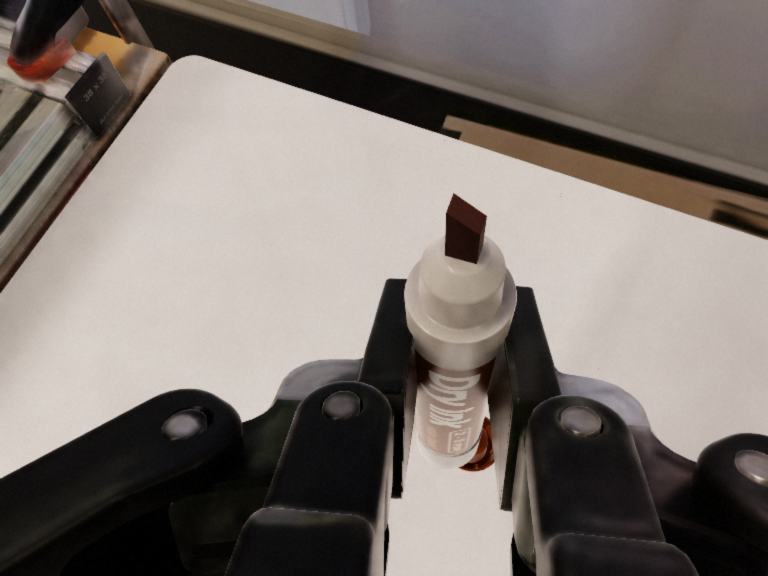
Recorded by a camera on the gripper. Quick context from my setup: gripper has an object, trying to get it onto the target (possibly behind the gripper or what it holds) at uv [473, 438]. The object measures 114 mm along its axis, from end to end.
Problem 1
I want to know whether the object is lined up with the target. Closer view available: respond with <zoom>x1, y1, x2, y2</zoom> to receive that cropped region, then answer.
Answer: <zoom>390, 380, 510, 500</zoom>
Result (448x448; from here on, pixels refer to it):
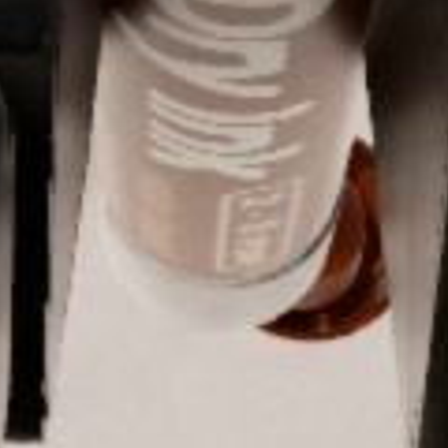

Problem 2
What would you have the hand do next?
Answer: Swing the object's back end 4.4° down in the image, pivoting on its bottom. Shift the object 7.9 mm right. Then guide it straight on.
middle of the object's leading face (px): [214, 215]
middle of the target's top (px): [309, 218]
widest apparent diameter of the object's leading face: 236 px
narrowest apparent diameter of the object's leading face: 227 px
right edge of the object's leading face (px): [331, 213]
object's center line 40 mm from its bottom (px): [228, 59]
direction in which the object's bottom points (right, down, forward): [0.07, 0.46, 0.88]
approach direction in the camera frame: [0.08, 0.39, 0.92]

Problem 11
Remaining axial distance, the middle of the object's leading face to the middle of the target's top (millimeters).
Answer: Hard to tell when looking along the axis: probably 0 to 16 mm. A side view would help.
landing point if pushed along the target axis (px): [212, 230]
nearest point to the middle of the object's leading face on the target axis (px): [316, 202]
